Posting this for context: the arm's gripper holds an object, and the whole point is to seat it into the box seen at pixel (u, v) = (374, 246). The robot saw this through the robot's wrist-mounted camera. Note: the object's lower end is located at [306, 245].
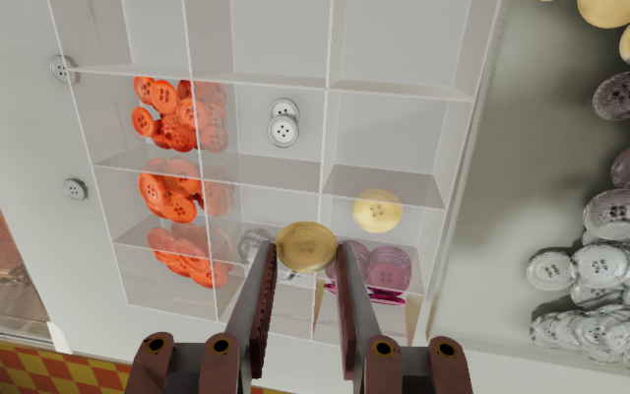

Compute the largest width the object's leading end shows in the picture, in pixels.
62 px
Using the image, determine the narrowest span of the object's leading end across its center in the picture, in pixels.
49 px
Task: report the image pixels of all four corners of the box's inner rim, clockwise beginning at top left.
[321, 195], [445, 211], [424, 294], [316, 276]
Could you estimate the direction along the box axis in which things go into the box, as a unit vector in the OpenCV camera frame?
[0.19, -0.41, 0.89]
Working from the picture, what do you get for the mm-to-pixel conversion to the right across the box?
2.1
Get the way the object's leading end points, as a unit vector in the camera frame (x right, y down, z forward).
[0.05, -0.49, 0.87]
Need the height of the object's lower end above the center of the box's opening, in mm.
7.6 mm
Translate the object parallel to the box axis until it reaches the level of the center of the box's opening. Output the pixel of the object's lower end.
[309, 237]
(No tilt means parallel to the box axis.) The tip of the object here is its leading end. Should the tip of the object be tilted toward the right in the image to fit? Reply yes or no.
yes
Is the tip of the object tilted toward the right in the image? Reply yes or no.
no
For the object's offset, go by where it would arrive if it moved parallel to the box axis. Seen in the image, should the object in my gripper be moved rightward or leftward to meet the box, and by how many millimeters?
Rightward, 31.7 mm
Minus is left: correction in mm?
31.7 mm
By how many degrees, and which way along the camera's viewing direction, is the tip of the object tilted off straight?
3.3° toward the camera
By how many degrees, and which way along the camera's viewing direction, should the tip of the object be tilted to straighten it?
3.3° away from the camera
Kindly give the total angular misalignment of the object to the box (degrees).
9.6°
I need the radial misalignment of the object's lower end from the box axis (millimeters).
31.9 mm
